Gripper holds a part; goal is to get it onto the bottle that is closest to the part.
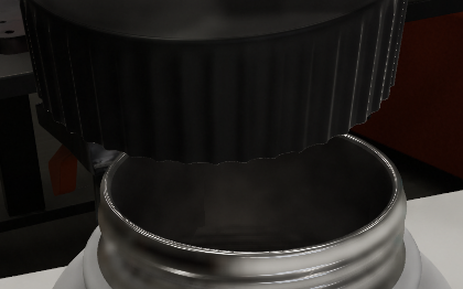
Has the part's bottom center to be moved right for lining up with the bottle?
yes

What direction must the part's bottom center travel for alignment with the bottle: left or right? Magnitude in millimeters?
6.8 mm right

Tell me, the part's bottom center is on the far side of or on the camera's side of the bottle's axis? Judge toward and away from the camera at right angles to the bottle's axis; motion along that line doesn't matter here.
far side

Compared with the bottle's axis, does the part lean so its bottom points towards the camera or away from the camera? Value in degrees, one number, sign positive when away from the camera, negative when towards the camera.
6.9

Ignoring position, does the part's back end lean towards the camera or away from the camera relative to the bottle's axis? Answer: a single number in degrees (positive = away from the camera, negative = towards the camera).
-6.9
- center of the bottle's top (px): (249, 175)
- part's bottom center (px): (213, 67)
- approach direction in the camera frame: [0.05, 0.84, 0.54]
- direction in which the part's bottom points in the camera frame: [0.06, 0.77, 0.64]
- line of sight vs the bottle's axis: 62.7°

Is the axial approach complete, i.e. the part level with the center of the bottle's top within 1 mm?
no
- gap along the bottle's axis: 17.8 mm
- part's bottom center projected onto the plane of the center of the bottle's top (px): (214, 151)
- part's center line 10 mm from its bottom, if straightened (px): (212, 15)
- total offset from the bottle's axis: 12.7 mm
